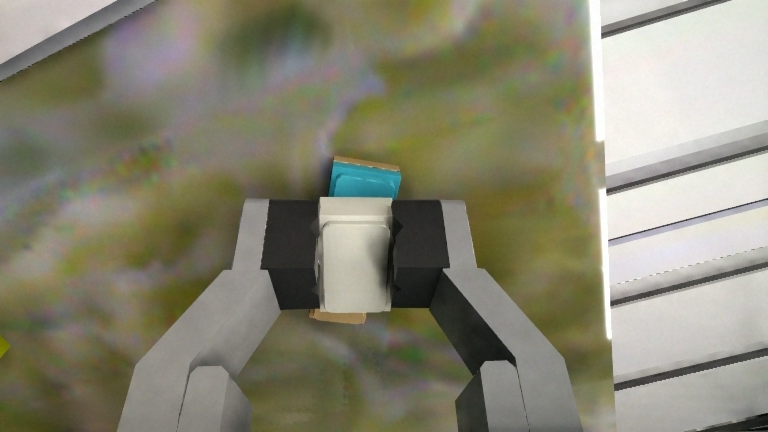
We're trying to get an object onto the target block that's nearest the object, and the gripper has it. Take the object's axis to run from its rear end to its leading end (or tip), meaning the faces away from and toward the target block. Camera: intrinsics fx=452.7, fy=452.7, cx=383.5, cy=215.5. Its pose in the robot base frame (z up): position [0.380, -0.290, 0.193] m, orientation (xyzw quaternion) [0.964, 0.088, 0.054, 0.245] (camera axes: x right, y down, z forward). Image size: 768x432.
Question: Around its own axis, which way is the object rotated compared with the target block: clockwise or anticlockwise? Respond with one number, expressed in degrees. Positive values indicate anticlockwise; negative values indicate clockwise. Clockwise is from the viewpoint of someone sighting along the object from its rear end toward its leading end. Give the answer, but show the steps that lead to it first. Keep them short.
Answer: Across its leading end, its midline runs from [321, 244] to [389, 244]
Matched to the target block, that would run from [321, 239] to [388, 249]
So it's rolled about 9° anticlockwise
Answer: +9
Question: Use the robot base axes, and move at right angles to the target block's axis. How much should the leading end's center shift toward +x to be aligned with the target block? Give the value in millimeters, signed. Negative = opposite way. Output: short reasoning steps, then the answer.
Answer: Move to the right ≈ 0.1 mm, along [0.98, 0.17, 0.00]
Move away from the viewer ≈ 0.0 mm, along [0.17, -0.98, 0.00]
x: 0.1 × 0.98 + 0.0 × 0.17 = 0.1 mm
Answer: +0.1
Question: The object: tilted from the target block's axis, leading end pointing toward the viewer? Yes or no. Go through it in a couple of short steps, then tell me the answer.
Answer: If it were straight, the object would be seen about 32° from end-on
It's seen about 29° from end-on
Its rear end leans 32 - 29 = 3° toward the viewer, so its leading end points away from the viewer
Answer: No
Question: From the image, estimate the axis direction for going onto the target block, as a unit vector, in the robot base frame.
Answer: [0.00, 0.00, -1.00]
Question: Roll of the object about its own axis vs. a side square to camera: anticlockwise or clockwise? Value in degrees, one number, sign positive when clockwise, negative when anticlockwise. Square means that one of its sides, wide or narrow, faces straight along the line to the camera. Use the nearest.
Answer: +1
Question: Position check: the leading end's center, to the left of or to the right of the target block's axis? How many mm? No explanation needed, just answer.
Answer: 0.1 mm left
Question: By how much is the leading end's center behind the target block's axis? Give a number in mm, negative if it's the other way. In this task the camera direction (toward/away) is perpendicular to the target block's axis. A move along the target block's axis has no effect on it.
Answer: 0.0
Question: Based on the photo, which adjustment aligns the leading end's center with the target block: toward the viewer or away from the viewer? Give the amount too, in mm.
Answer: 0.0 mm
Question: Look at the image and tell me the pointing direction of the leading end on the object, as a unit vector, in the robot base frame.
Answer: [0.01, -0.06, -1.00]
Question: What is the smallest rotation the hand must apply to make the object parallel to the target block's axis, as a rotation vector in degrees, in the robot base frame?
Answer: [3, 1, 0]
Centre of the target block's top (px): [355, 235]
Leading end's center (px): [355, 244]
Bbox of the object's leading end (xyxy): [319, 196, 391, 287]
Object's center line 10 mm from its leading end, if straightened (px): [355, 269]
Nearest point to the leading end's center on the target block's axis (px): [355, 244]
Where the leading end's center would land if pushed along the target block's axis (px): [355, 235]
